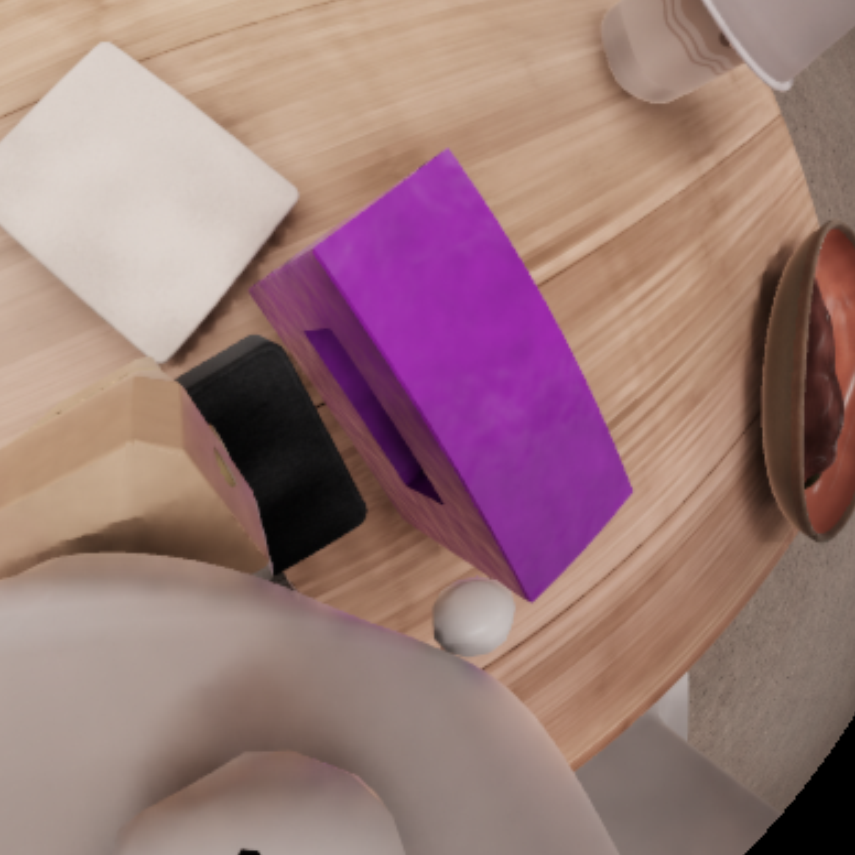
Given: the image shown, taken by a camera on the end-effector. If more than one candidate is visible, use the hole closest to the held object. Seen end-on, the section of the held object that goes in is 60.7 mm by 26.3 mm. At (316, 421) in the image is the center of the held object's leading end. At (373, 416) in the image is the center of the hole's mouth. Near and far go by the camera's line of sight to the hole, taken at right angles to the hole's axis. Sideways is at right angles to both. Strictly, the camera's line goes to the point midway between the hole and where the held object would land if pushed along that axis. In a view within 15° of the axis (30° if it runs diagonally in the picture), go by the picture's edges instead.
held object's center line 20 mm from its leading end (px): (257, 457)
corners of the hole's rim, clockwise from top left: (302, 331), (330, 327), (445, 506), (405, 485)
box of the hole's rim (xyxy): [302, 327, 445, 506]
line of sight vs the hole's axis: 76.3 deg
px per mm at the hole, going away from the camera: 0.8
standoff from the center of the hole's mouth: 14 mm
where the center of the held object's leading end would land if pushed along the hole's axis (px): (353, 392)
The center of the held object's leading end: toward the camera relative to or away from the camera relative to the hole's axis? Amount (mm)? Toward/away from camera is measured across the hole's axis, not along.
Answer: Hard to tell from this view: somewhere between 3 mm toward and 9 mm away. I'd look again from closer, or from another side.
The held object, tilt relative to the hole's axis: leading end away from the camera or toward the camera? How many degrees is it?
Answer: toward, 1.1 deg
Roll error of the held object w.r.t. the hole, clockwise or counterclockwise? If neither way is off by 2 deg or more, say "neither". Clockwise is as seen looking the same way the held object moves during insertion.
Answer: clockwise
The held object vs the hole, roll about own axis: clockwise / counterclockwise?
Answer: clockwise
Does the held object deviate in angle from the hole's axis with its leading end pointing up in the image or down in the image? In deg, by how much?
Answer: down, 5.5 deg
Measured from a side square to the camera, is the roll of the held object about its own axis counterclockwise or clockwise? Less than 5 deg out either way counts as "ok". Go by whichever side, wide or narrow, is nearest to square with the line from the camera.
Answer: clockwise
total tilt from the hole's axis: 5.6 deg
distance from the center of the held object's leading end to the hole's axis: 9 mm
